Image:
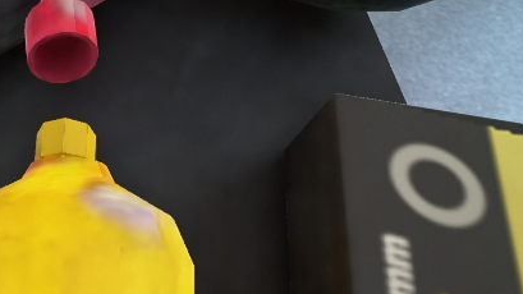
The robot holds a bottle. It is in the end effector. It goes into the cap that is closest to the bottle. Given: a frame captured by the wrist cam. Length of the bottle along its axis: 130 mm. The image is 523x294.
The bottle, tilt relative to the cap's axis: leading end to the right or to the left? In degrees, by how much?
7 degrees right
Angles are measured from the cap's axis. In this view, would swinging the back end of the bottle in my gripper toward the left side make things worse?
Yes
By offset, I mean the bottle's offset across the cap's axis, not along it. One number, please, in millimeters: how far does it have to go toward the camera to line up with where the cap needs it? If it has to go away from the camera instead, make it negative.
-1.9 mm
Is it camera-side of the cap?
Yes.
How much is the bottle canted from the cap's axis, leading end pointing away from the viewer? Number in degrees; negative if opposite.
0
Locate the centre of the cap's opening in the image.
(62, 59)
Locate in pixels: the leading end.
(66, 135)
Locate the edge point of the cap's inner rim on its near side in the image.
(60, 34)
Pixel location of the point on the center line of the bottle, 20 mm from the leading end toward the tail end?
(61, 208)
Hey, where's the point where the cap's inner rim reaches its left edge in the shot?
(32, 62)
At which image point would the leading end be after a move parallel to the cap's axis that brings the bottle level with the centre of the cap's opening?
(60, 54)
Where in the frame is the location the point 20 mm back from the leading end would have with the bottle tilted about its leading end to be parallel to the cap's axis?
(71, 207)
